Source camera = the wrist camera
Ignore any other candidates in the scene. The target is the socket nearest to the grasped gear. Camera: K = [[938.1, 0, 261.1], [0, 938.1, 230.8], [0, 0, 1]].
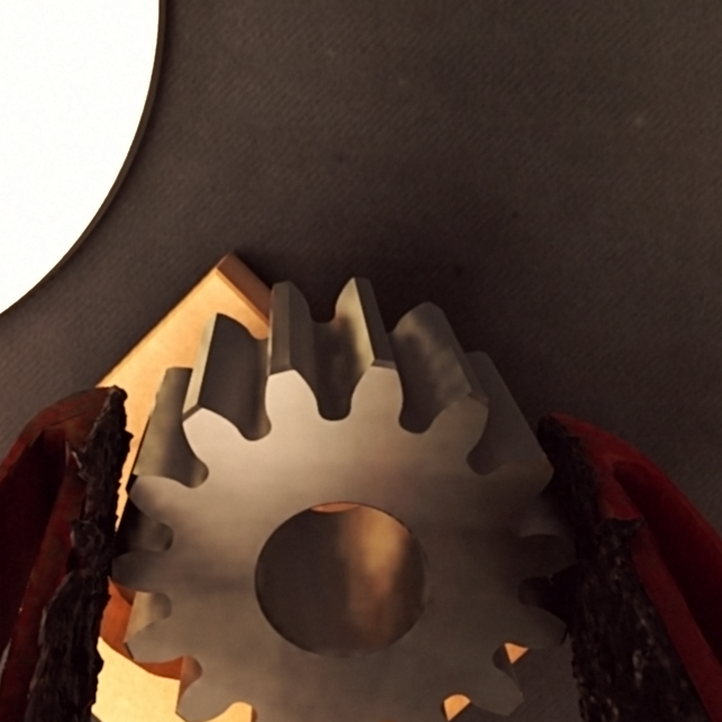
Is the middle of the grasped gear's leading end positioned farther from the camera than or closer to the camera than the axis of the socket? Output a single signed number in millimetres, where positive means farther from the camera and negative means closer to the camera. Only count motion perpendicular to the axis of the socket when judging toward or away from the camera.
-32.3

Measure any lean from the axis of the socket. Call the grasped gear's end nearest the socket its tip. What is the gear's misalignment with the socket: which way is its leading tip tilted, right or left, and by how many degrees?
Left, 3 degrees

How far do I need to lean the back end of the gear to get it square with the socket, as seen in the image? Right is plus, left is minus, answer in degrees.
-3°

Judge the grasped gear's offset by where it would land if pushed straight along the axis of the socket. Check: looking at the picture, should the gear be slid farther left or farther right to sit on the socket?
Farther left

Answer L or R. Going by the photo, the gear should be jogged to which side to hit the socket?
L

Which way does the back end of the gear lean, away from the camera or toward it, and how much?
Away from the camera, 9 degrees.

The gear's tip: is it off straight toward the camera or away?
Toward, by 9°.

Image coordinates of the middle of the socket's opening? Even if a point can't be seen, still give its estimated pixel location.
(199, 555)

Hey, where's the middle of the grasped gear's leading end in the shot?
(329, 450)

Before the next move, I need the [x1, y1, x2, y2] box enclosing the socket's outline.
[66, 424, 332, 683]

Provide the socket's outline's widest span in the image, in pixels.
268 px

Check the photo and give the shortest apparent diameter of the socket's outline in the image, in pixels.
257 px

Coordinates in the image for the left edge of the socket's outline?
(67, 532)

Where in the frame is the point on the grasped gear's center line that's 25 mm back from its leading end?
(342, 579)

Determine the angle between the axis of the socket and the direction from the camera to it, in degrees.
25°

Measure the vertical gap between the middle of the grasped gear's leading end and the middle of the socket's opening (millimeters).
38.0 mm

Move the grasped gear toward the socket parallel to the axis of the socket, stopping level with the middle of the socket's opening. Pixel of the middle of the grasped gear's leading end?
(324, 374)

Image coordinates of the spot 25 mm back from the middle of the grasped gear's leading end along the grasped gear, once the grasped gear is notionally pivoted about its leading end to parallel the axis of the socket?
(334, 538)
